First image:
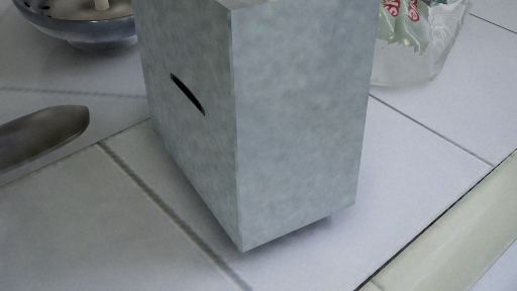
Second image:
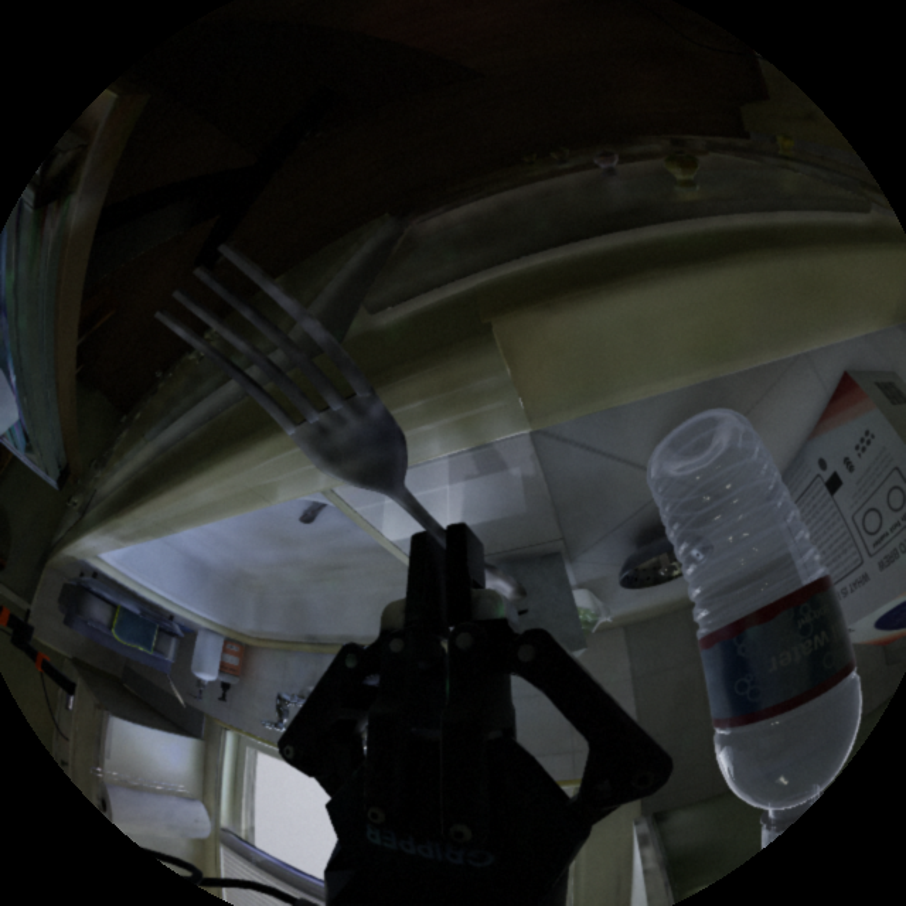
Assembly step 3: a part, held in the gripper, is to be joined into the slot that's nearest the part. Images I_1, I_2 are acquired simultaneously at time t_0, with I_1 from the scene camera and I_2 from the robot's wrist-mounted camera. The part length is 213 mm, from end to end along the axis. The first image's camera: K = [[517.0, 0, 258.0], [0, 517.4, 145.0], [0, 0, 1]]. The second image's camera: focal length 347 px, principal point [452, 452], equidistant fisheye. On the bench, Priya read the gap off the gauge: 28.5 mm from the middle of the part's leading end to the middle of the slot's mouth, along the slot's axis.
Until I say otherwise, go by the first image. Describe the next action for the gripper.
Tilt the part's back end 9° up in the image and 12° farther from the camera, pivoting on its leading end. Move the part 2.7 mm down in the image and 3.9 mm closer to the camera. Then push it straight in.
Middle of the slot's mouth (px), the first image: [186, 91]
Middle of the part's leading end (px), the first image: [86, 108]
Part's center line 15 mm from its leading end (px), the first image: [36, 131]
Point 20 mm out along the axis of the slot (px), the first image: [121, 109]
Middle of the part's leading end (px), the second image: [515, 602]
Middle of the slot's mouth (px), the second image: [509, 615]
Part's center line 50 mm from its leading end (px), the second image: [487, 576]
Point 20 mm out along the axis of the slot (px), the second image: [508, 607]
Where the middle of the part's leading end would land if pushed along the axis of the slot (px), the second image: [516, 614]
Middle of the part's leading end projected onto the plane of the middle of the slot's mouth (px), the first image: [180, 83]
